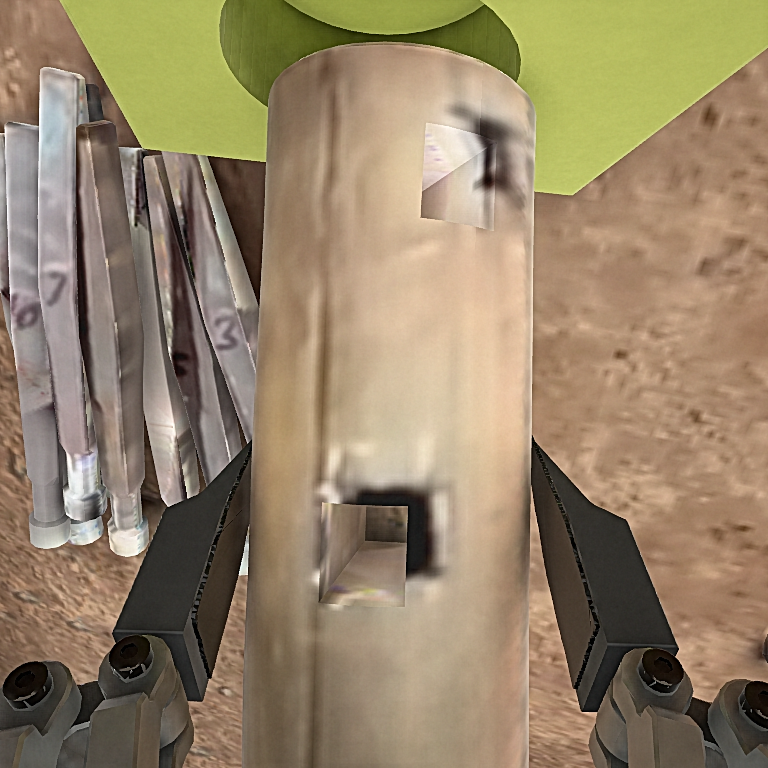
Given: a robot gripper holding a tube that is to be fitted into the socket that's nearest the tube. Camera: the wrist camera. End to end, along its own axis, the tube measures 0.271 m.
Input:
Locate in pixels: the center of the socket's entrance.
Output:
(365, 70)
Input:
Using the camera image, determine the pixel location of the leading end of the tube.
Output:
(397, 116)
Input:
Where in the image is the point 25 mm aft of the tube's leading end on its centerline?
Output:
(393, 218)
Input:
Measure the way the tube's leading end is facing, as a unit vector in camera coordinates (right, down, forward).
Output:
[0.03, -1.00, 0.05]
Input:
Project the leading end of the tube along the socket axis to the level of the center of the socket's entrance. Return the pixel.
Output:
(397, 105)
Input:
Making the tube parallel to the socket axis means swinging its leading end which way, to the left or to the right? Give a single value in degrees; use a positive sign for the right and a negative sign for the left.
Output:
1.0
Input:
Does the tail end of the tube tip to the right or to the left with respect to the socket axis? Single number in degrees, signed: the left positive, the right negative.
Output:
-1.0
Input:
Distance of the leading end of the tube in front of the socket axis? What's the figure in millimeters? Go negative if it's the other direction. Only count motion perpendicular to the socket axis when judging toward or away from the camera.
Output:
-14.1
